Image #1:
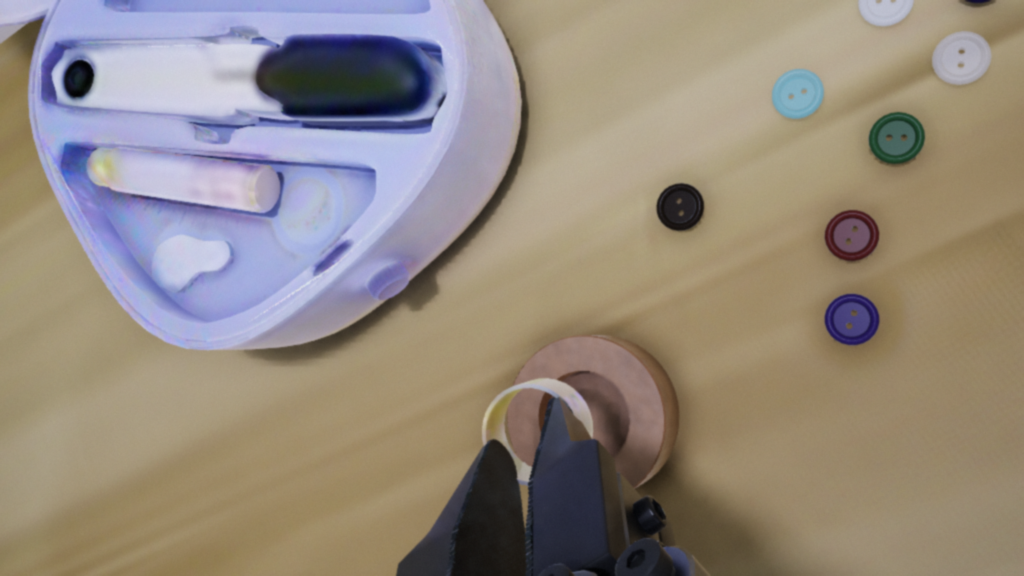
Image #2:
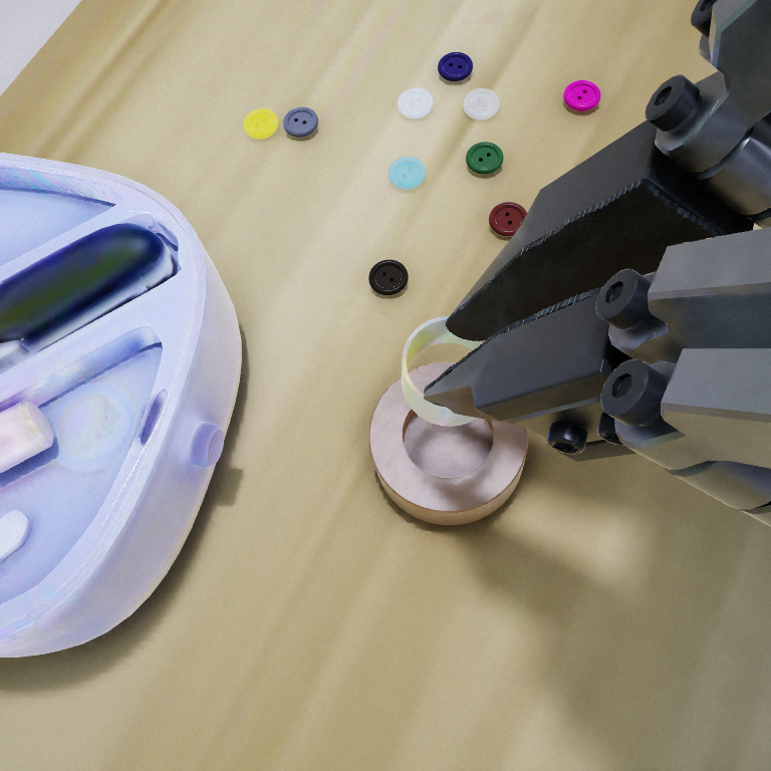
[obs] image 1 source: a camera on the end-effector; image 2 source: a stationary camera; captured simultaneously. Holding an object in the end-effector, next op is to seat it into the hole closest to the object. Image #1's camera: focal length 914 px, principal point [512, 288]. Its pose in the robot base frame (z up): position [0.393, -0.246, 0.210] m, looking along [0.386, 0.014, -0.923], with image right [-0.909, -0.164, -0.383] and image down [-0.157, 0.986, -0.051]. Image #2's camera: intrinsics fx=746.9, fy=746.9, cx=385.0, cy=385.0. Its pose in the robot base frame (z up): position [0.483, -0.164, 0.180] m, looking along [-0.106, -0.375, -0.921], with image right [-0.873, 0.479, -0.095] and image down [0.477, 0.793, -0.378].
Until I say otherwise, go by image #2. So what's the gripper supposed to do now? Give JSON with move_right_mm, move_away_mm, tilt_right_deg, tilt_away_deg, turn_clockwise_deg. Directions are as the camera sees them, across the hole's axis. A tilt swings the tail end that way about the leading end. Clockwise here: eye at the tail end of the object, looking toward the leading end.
{"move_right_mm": -0.7, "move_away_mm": -1.6, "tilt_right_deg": -5, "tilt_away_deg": 0, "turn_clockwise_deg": 0}
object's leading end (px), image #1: [546, 426]
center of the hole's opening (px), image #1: [583, 418]
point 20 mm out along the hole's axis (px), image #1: [553, 426]
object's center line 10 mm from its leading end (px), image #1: [531, 434]
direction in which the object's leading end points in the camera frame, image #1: [0.32, 0.00, 0.95]
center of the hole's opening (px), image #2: [447, 433]
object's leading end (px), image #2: [448, 381]
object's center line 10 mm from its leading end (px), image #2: [451, 362]
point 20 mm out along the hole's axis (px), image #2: [446, 404]
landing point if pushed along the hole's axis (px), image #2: [450, 427]
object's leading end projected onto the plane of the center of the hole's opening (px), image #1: [589, 415]
